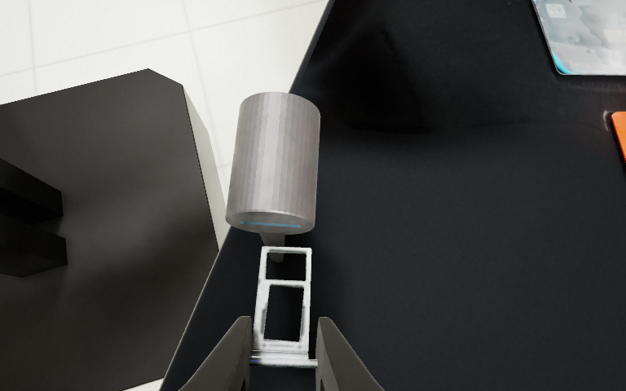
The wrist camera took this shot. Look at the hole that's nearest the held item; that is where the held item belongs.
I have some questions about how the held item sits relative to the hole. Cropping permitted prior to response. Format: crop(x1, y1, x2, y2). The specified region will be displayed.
crop(160, 151, 400, 391)
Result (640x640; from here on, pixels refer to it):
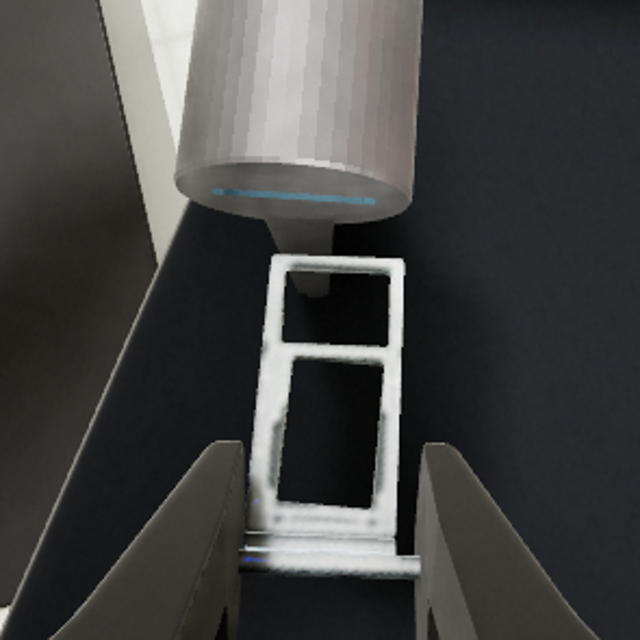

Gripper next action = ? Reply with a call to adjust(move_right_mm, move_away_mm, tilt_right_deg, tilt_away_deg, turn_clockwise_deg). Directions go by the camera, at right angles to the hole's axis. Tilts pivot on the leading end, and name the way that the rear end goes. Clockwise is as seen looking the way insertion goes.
adjust(-5.5, -1.0, -1, 8, -1)

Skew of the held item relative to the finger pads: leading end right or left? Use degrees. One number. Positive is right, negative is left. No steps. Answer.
1

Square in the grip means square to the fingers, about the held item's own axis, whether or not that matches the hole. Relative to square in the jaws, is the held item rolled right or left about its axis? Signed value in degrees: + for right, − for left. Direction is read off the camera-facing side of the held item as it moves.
0
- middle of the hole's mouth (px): [293, 196]
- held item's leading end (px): [338, 256]
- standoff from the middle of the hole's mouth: 6 mm
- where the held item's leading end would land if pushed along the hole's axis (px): [342, 202]
